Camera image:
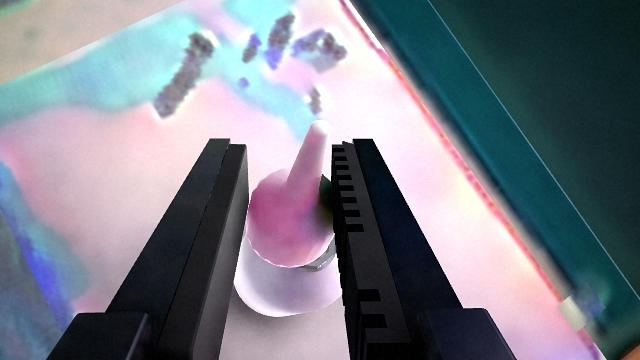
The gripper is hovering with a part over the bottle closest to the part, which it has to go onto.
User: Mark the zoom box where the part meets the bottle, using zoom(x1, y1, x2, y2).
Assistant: zoom(150, 60, 450, 360)
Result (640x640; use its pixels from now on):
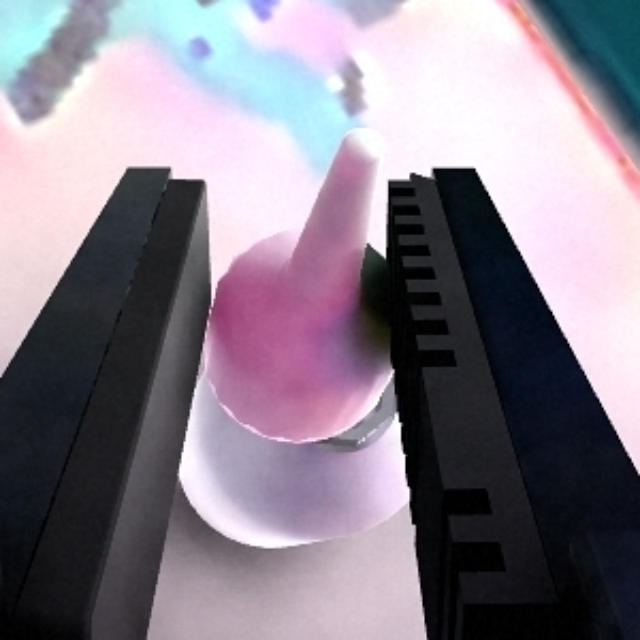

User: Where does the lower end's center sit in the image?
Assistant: [295, 358]

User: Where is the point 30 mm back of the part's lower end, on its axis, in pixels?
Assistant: [345, 180]

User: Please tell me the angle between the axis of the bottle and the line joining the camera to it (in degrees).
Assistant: 12°

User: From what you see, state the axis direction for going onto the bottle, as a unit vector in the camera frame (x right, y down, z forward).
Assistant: [-0.12, 0.28, 0.95]

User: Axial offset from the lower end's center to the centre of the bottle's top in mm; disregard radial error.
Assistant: Hard to tell when looking along the axis: about 23 to 38 mm. A side view would settle it.

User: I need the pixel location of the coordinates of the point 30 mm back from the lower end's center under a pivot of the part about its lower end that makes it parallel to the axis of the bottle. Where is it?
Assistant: [324, 265]

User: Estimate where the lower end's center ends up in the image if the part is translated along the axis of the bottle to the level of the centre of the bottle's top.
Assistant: [277, 416]

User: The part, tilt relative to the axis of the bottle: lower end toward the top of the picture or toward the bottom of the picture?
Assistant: Down

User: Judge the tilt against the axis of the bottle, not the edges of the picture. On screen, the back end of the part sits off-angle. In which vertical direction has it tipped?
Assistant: Up

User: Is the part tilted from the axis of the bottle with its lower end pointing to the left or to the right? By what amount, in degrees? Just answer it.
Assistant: Left, 3°

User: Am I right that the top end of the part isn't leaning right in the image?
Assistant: No

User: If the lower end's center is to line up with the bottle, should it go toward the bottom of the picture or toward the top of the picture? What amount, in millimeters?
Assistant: Up, 3.4 mm

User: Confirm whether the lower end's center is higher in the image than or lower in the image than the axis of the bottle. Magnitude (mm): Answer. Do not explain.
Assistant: Lower, 3.4 mm

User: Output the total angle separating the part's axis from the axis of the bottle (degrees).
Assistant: 12°
